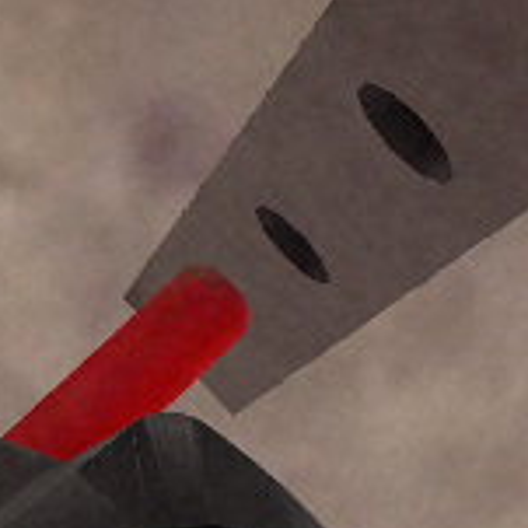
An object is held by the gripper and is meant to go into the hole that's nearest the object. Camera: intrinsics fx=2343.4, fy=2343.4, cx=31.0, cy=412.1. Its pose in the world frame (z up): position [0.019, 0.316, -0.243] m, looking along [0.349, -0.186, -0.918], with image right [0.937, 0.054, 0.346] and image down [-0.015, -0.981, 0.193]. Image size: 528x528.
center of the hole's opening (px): (404, 133)
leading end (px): (231, 285)
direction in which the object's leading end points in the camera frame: [0.73, -0.67, 0.15]
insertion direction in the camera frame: [0.73, -0.67, 0.13]

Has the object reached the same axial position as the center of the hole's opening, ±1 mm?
no
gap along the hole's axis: 16.7 mm
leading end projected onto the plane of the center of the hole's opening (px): (408, 122)

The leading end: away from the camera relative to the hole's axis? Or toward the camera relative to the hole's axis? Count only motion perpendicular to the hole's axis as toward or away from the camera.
toward

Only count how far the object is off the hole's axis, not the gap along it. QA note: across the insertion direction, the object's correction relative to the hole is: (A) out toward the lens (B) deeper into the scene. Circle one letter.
B

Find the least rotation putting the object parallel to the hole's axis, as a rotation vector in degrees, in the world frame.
[0, -1, 0]

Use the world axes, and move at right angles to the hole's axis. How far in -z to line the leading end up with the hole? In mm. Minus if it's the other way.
1.8
